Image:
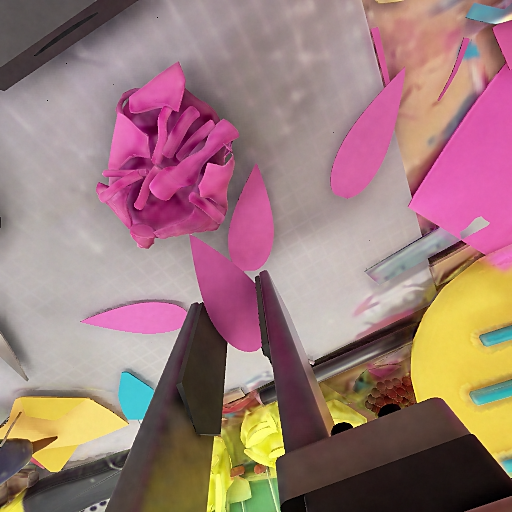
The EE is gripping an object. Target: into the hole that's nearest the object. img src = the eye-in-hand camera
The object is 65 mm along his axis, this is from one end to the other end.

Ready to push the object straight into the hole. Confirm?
Not yet. Swing the object's rear end 5° toward the viewer, pivoting on its leading end. Then guide it straight in.

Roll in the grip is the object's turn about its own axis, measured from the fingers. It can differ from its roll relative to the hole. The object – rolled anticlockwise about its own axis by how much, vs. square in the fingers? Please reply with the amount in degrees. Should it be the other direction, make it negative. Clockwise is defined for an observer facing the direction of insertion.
-21

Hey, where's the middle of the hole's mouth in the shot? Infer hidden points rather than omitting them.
(64, 33)

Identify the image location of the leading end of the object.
(189, 233)

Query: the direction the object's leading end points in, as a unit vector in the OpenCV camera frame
[-0.47, -0.81, -0.35]

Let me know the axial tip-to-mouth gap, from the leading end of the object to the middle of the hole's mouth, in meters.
0.0775

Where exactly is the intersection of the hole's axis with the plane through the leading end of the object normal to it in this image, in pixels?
(188, 234)

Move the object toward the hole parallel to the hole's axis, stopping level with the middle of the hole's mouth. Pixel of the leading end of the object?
(66, 33)
